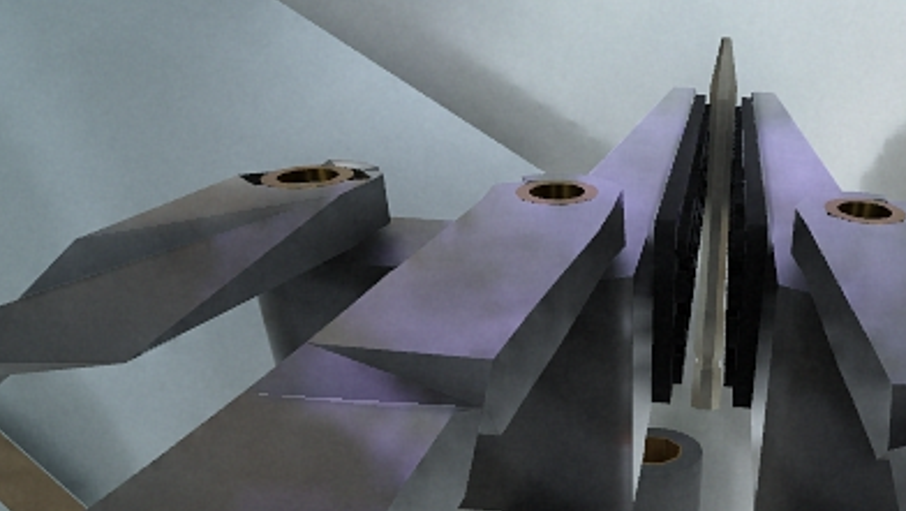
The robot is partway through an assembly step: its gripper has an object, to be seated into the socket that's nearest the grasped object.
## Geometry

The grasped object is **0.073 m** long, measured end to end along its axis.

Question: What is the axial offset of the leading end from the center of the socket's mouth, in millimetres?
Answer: 11.9 mm
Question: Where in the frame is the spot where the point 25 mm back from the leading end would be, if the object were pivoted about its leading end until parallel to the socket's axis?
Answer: [711, 289]
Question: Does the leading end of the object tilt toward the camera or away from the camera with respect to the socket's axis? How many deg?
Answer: toward, 4 deg
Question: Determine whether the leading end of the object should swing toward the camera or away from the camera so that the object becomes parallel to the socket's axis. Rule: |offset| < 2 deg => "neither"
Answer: away
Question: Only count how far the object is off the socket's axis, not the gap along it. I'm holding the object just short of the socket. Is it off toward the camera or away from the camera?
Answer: It's off toward the camera.
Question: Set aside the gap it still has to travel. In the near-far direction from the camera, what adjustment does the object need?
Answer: Move it farther from the camera.
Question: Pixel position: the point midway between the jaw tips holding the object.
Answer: [720, 151]
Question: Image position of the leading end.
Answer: [705, 405]
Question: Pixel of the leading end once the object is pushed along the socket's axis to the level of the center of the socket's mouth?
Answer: [702, 456]
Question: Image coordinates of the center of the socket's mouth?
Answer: [652, 449]
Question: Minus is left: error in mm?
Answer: 10.8 mm
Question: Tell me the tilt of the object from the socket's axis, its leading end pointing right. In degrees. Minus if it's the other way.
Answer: 0
